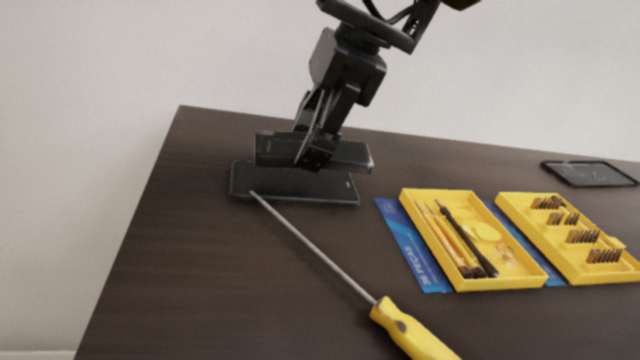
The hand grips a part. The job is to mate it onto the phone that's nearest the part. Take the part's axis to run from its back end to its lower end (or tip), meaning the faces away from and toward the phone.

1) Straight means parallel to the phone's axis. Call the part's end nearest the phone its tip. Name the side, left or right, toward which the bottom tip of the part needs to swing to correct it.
left
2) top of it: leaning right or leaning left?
left
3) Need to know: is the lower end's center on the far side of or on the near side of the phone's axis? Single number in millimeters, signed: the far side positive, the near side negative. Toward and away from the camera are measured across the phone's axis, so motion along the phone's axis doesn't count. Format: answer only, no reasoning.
-1
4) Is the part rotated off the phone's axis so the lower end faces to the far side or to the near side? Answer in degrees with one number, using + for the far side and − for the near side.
0
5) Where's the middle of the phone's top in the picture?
(295, 180)
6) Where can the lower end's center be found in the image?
(311, 157)
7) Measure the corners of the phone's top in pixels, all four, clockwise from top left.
(232, 159), (348, 169), (361, 202), (230, 194)
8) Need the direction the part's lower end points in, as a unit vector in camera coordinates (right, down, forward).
[-0.11, 0.83, 0.55]
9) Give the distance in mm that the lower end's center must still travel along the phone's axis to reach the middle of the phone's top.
36 mm
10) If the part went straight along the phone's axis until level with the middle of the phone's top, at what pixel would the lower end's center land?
(306, 182)
